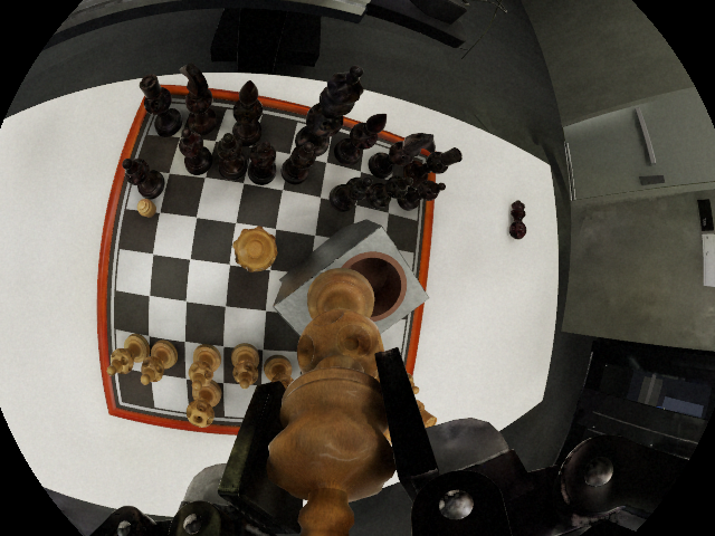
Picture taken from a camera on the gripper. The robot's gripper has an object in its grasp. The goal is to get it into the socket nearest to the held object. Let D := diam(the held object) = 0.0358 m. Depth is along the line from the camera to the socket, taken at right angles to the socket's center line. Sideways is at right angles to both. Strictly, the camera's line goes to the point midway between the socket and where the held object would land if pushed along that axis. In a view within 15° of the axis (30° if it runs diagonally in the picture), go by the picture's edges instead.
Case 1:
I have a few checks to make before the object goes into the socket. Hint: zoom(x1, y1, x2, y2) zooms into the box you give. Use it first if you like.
zoom(140, 146, 530, 536)
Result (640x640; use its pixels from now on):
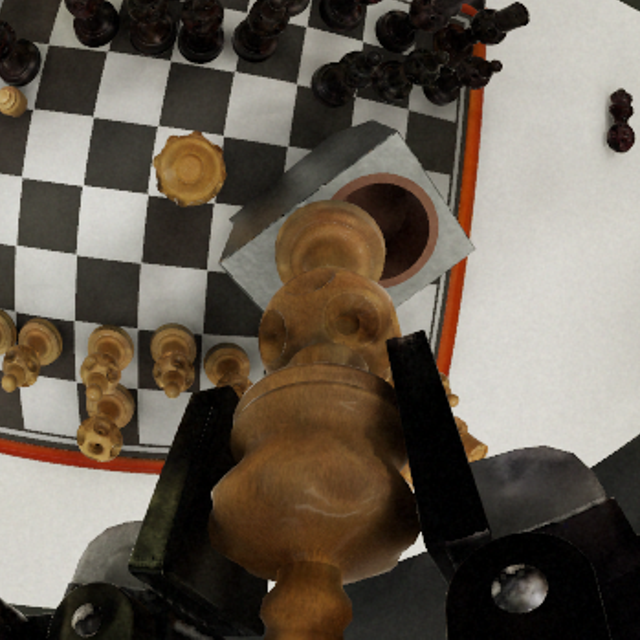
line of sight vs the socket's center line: 22.4°
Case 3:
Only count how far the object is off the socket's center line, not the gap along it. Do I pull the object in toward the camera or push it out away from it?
Push it out away from the camera, 12 mm.
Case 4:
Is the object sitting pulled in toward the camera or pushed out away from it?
Pulled in toward the camera, 12 mm.
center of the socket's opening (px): [380, 233]
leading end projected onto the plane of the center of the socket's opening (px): [323, 225]
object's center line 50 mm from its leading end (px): [331, 334]
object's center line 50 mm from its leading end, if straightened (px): [349, 332]
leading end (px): [329, 250]
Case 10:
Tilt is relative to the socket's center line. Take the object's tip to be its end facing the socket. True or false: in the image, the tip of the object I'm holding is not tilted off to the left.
True
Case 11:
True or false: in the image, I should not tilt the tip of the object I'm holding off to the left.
False
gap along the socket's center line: 27 mm
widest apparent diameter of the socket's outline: 103 px
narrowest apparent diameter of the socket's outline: 95 px
